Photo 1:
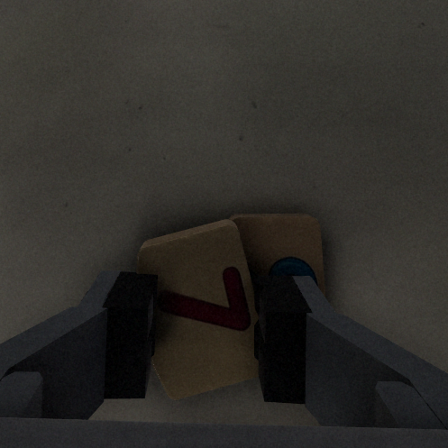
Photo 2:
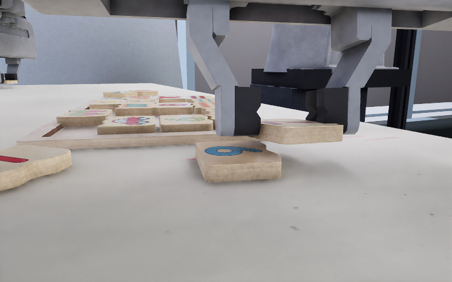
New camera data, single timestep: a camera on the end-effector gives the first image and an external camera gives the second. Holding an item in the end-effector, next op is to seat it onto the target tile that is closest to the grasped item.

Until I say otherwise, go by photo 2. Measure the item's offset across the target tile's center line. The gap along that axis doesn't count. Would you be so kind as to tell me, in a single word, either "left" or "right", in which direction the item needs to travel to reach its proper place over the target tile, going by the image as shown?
left
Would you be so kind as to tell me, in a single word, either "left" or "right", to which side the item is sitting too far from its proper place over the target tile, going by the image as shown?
right
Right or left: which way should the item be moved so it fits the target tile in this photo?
left
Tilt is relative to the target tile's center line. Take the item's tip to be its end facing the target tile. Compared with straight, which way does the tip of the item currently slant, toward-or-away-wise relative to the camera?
Toward the camera
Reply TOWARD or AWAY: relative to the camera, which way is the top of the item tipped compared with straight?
AWAY
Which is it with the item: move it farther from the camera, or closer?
Move it closer to the camera, 7.7 mm.
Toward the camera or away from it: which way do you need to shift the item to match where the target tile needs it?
Toward
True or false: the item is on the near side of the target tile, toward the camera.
False
